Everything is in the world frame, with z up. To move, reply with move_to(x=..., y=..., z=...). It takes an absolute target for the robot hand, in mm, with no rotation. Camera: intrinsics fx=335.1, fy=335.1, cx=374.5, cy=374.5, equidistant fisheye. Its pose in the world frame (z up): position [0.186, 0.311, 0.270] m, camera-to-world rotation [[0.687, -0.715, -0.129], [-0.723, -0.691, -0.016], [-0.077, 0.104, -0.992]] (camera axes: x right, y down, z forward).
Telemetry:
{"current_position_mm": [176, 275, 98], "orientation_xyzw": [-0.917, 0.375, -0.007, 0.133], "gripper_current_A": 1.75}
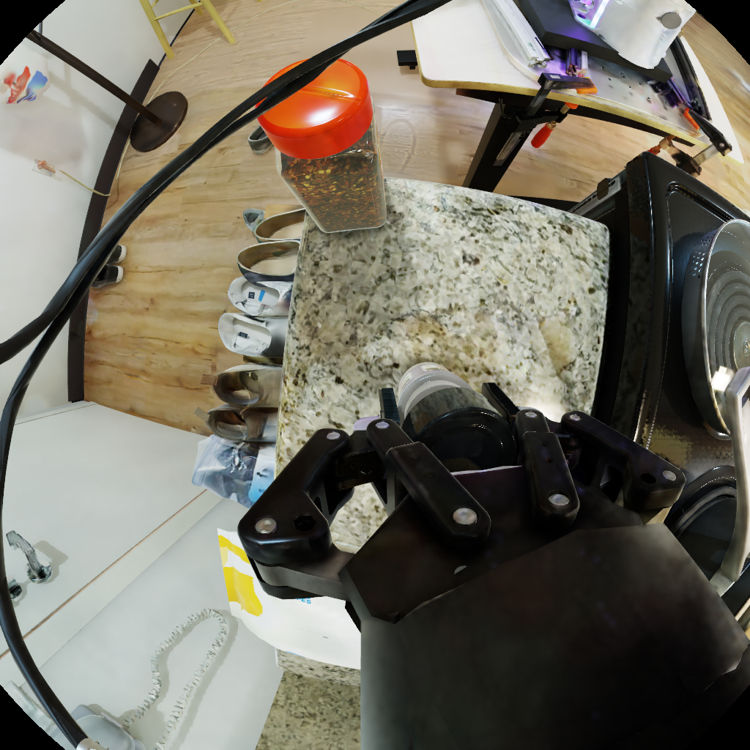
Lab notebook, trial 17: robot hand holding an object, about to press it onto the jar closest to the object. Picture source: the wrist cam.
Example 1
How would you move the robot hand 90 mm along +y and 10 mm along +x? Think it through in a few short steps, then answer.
Now at [176, 275, 98]
Move by [10, 90, 0]
x: 176 + 10 = 186
y: 275 + 90 = 365
z: 98 + 0 = 98
Answer: move_to(x=186, y=365, z=98)
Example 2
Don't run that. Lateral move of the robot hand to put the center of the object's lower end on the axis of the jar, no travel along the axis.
move_to(x=175, y=275, z=98)
